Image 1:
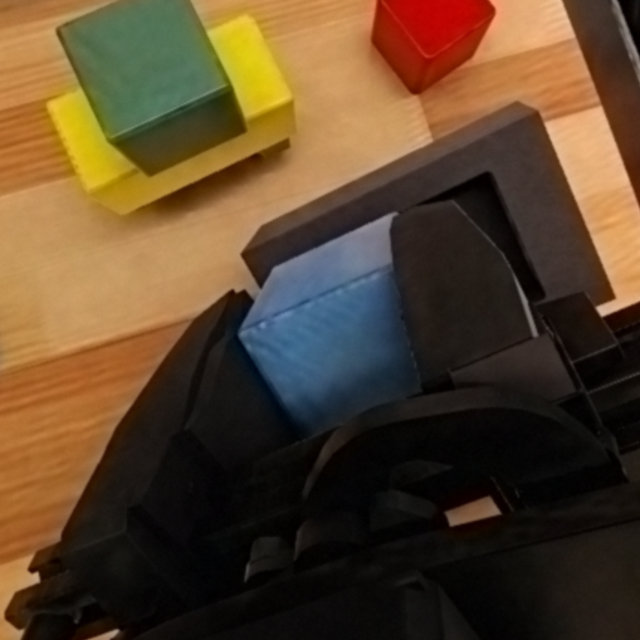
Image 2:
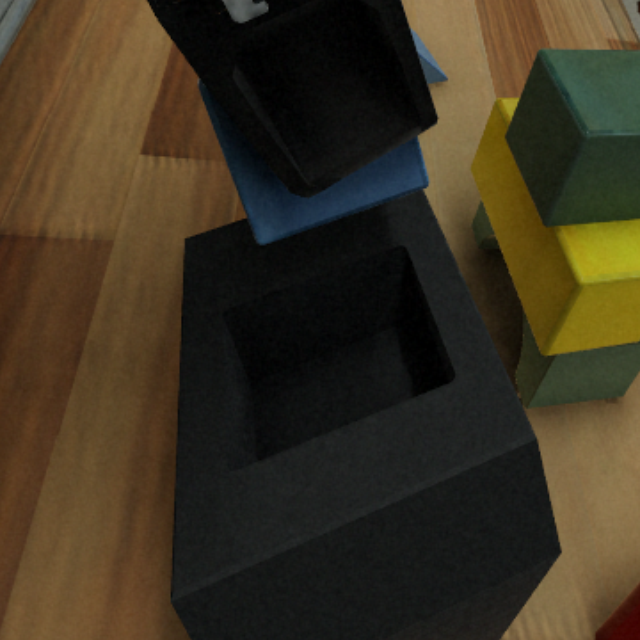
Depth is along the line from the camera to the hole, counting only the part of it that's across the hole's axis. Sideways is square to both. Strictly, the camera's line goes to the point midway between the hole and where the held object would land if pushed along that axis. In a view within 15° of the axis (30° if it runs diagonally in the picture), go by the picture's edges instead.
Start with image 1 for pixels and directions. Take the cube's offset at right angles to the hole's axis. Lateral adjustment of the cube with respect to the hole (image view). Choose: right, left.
Right
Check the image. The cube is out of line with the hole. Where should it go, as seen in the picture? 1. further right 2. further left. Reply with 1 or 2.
1
